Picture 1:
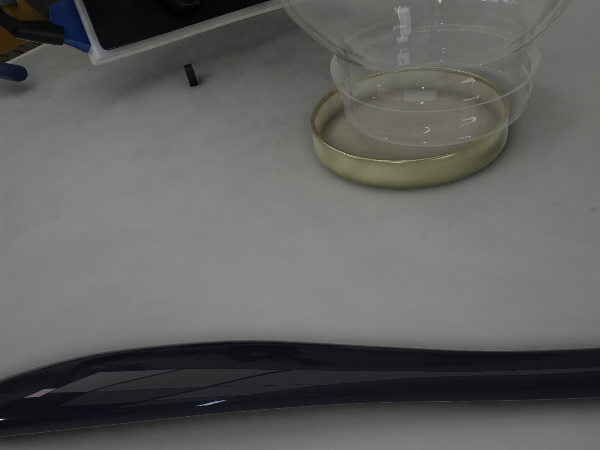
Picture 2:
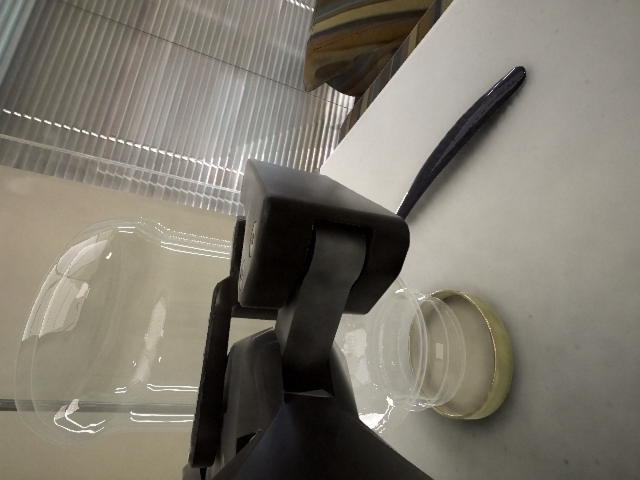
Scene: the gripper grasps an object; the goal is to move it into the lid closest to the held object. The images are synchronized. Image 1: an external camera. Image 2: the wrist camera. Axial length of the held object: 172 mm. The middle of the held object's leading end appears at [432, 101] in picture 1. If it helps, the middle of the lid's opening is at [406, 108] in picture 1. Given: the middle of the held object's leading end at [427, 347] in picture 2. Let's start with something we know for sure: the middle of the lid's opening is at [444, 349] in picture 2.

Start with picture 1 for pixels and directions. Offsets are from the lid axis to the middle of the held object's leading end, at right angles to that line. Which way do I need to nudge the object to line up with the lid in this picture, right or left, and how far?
Left, 8.6 mm
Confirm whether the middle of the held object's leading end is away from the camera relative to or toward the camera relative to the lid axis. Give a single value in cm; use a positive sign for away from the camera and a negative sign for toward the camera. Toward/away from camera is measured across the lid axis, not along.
-0.34
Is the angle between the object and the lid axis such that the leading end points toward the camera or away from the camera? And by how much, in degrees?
toward, 1°
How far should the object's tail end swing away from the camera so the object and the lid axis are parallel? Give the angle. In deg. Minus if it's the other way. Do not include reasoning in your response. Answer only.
-1
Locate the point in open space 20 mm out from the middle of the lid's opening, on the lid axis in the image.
[404, 51]
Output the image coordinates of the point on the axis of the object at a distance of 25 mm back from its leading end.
[431, 26]
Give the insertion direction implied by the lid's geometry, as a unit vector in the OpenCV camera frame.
[0.15, 0.78, 0.61]
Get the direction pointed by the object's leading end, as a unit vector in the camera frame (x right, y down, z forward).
[0.15, 0.78, 0.60]
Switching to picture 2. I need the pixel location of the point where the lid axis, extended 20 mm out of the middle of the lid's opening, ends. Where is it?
[413, 346]
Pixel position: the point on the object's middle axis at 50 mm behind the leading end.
[348, 339]
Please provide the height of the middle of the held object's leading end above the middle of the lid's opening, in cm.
0.37 cm
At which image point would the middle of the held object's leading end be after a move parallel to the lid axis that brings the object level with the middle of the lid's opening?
[432, 348]
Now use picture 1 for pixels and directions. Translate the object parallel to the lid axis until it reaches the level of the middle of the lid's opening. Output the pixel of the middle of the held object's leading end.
[433, 111]
